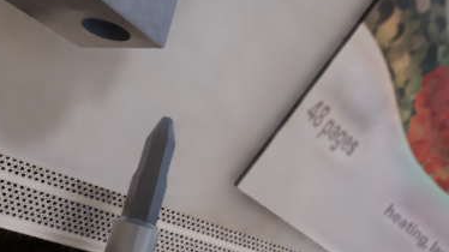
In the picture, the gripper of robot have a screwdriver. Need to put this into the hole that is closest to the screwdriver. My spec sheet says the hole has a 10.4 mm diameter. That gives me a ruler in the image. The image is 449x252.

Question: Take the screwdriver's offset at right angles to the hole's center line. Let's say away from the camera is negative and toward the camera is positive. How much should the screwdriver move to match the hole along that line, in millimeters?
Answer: -1.6 mm
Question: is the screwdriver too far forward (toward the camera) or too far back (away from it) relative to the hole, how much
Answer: too far forward, 1.6 mm
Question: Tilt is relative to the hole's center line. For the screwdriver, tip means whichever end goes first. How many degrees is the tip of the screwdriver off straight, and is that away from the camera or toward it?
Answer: 5°, away from the camera
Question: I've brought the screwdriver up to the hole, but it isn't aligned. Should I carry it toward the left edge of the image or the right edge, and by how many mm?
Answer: The left edge, 16.6 mm
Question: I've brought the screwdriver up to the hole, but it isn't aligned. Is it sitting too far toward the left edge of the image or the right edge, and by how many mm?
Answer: The right edge, 16.6 mm
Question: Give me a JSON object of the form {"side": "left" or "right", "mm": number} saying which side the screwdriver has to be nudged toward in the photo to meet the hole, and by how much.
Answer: {"side": "left", "mm": 16.6}
